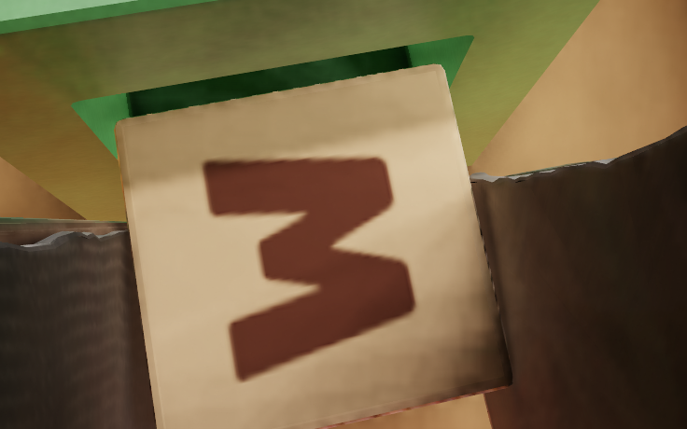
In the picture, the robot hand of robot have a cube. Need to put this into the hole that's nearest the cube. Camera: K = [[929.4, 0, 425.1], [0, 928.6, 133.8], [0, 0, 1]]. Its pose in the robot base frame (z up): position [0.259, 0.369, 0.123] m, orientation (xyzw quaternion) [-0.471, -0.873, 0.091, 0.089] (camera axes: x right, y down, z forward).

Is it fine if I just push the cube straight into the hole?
Not yet. Roll the cube 3 degrees clockwise, as seen from its rear end. Then push it straight in.

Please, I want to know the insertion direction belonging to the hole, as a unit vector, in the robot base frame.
[-0.70, -0.71, 0.00]

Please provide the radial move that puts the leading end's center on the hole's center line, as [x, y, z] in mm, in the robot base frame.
[0.4, -0.4, -0.1]

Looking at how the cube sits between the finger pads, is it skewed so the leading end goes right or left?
Left

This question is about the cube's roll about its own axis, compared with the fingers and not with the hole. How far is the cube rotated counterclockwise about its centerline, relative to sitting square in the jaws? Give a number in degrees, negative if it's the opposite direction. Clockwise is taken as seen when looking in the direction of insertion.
0
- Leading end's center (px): (291, 131)
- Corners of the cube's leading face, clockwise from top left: (110, 117), (443, 58), (419, 140), (174, 186)
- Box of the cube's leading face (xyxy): [110, 58, 443, 186]
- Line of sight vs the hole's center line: 75 degrees
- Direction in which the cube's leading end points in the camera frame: [-0.21, -0.95, 0.23]
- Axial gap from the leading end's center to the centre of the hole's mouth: 1.2 mm
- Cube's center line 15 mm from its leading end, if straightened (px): (318, 270)
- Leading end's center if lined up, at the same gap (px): (286, 132)
